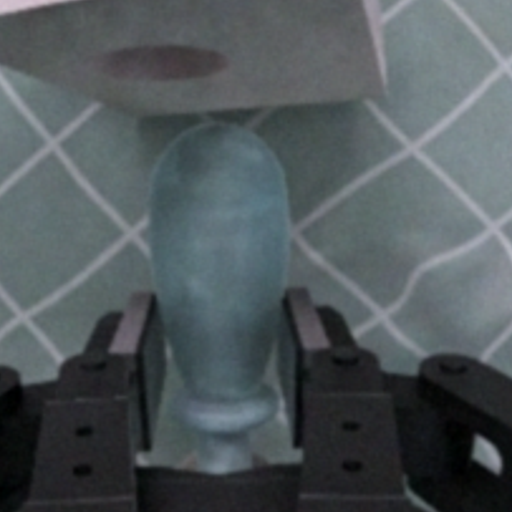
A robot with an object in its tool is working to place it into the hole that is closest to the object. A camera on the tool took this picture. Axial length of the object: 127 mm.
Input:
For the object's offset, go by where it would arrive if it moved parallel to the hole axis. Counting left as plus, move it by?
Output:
12.2 mm
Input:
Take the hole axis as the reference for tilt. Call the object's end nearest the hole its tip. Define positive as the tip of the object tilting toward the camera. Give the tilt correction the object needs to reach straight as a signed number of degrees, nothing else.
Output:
-7
